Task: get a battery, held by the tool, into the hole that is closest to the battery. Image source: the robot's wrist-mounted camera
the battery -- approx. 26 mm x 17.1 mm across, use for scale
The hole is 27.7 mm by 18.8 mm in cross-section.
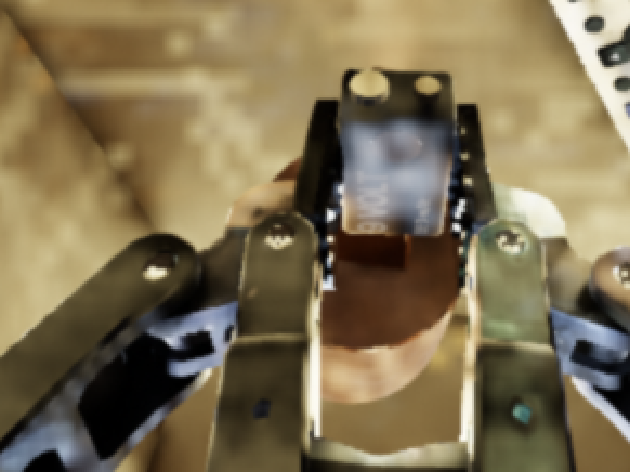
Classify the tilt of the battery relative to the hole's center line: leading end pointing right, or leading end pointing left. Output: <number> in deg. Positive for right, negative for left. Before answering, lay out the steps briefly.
Leading end at [393, 208]
30 mm back along its center line: [396, 136]
If it were straight, that would be at [406, 141]
The difference has a component of 10.8 px left
At about 4.2 px/mm, that's 10.8 / 4.2 = 2.6 mm
Its rear end leans asin(2.6 / 30) = 5° that way, so its leading end points right
=> 5
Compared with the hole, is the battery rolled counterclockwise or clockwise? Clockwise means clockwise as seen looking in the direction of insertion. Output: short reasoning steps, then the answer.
Across its leading end, its midline runs from [345, 206] to [440, 209]
Matched to the hole, that would run from [346, 203] to [440, 213]
So it's rolled about 5° counterclockwise
=> Counterclockwise
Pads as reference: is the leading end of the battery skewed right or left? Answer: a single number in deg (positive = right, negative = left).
0
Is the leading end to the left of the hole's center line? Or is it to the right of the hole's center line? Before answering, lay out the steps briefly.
Leading end at [393, 208], hole at [362, 230]
Gap along the axis ≈ 8.5 mm
Pushed straight in, it lands at [389, 224]
Its miss has a component of 26.1 px right
Scale that way ≈ 3.58 px/mm
Offset = 26.1 / 3.58 = 7.3 mm
=> Right
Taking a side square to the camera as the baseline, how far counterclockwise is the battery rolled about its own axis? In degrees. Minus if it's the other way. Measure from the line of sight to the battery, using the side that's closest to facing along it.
1
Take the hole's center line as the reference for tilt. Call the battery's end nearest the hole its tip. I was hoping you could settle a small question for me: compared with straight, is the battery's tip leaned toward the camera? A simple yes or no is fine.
Yes
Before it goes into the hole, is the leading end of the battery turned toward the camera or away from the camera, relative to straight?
toward
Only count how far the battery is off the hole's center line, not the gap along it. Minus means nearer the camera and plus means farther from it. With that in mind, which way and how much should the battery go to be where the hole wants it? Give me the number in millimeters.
-3.2 mm
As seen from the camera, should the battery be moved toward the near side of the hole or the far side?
near
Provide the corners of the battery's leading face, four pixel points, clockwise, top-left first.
[348, 180], [439, 183], [441, 238], [342, 235]
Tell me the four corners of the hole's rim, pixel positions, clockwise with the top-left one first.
[320, 192], [414, 207], [408, 271], [305, 255]
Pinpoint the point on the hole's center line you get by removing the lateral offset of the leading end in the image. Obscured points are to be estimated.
[364, 214]
